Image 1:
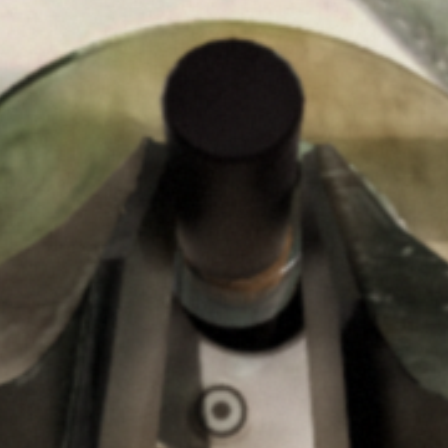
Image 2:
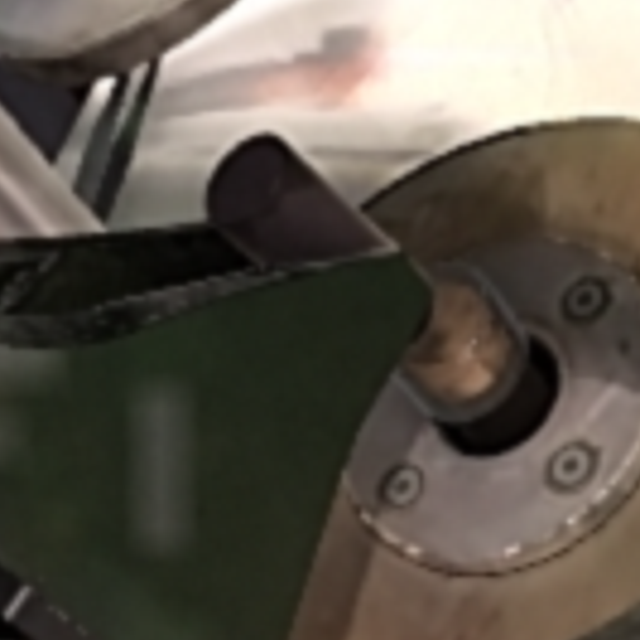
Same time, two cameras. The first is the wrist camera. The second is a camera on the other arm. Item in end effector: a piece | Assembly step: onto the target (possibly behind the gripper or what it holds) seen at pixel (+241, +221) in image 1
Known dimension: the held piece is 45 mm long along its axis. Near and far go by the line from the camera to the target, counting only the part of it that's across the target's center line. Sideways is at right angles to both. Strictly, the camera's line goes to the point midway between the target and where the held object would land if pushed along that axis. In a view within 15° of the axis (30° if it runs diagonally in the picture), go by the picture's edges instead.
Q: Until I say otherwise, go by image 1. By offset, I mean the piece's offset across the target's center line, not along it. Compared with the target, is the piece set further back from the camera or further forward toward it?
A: Further forward

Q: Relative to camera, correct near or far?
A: Far

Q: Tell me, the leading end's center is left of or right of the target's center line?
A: left

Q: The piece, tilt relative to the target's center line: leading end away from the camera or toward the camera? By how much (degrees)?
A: away, 7°

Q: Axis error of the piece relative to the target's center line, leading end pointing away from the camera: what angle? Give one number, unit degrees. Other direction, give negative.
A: 7

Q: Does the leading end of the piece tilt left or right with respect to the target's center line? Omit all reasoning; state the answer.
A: right

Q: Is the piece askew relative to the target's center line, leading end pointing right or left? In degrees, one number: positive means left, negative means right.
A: -4
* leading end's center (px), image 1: (233, 228)
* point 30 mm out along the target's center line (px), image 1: (261, 124)
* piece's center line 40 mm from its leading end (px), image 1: (232, 114)
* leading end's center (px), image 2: (396, 315)
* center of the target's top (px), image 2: (430, 315)
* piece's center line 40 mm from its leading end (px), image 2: (261, 194)
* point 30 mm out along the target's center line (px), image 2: (355, 217)
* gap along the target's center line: 5.5 mm
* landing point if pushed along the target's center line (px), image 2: (409, 331)
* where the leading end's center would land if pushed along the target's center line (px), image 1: (230, 243)
